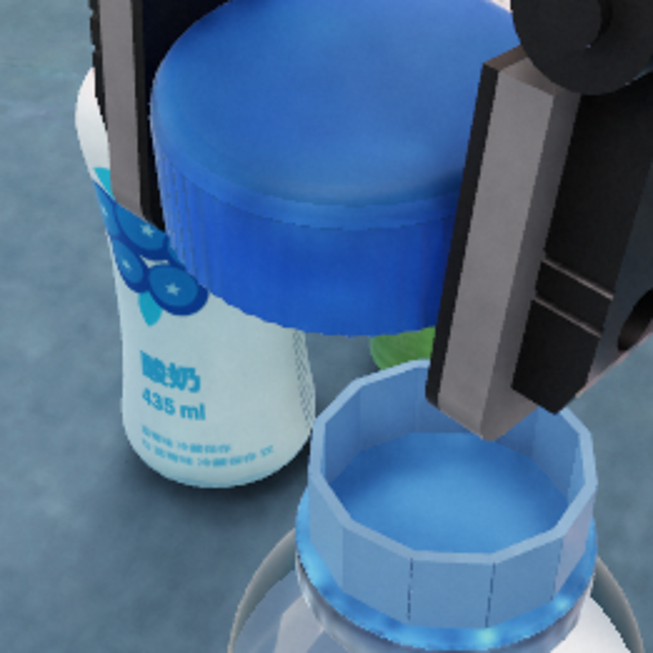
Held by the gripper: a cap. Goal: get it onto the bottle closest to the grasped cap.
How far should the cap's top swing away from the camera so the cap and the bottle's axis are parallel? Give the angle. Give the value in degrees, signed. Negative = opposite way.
+6
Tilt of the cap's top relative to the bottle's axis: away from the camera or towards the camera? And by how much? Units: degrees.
towards, 6 degrees
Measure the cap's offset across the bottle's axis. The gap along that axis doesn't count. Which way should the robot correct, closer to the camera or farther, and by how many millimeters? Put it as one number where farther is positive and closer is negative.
-3.5 mm
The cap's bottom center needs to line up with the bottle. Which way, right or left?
right
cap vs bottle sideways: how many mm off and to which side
11.6 mm, left
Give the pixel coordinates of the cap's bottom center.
(359, 200)
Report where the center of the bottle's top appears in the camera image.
(451, 452)
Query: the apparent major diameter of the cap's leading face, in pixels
391 px
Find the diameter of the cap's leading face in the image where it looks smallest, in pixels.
251 px
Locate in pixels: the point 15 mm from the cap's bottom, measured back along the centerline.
(358, 75)
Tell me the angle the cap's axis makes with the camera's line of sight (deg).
51 degrees
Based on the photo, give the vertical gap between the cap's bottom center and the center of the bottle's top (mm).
32.5 mm
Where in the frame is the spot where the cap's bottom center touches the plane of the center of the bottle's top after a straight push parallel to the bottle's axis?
(355, 426)
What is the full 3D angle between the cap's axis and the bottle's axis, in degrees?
6 degrees
